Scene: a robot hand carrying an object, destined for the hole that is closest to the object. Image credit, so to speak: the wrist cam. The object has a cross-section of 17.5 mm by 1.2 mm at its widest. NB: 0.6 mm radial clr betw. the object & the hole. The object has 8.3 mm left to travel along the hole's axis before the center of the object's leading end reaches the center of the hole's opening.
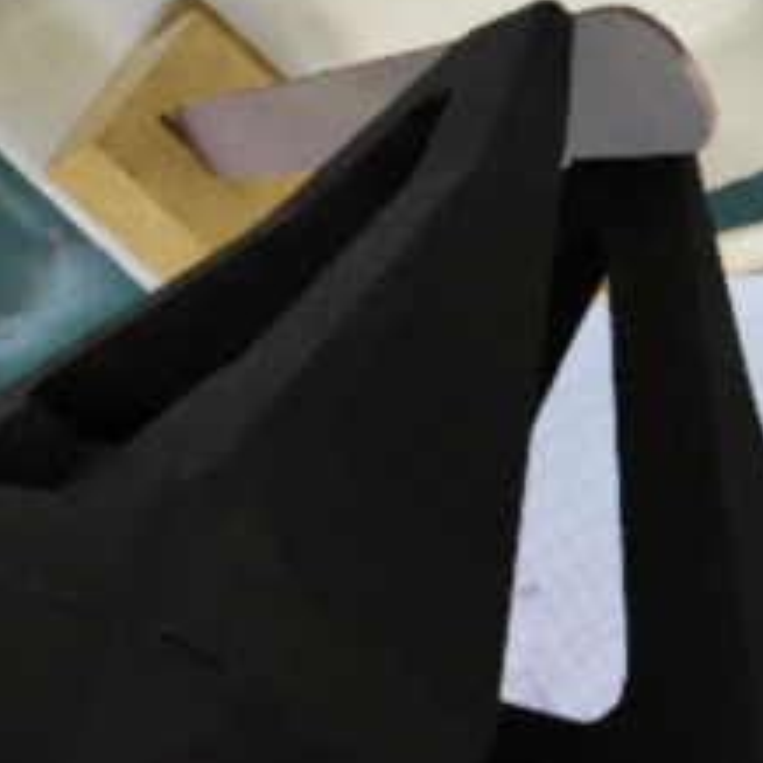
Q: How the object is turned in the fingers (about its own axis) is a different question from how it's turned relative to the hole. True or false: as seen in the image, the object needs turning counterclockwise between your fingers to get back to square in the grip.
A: True
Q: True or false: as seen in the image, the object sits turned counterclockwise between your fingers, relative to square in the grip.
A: False
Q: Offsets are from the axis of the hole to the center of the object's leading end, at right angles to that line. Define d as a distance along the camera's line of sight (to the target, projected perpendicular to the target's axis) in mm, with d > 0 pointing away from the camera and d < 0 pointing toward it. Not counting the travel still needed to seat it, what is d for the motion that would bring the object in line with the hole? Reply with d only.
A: 5.1
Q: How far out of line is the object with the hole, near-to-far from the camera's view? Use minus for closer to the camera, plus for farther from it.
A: -5.1 mm
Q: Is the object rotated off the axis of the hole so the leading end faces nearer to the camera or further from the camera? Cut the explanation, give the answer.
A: Further
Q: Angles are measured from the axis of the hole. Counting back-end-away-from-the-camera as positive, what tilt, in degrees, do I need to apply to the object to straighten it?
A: 10.4 degrees
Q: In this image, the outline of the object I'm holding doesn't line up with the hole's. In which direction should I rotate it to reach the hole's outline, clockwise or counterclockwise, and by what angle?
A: Counterclockwise, 16.6°.
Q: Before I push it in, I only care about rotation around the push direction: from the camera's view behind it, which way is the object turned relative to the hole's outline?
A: Clockwise
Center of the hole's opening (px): [190, 144]
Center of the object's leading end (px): [188, 142]
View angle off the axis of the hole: 29.2°
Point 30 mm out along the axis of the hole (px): [256, 113]
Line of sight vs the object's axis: 19.6°
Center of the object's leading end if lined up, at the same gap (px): [207, 136]
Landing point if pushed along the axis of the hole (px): [171, 150]
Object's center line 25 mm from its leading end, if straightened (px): [244, 116]
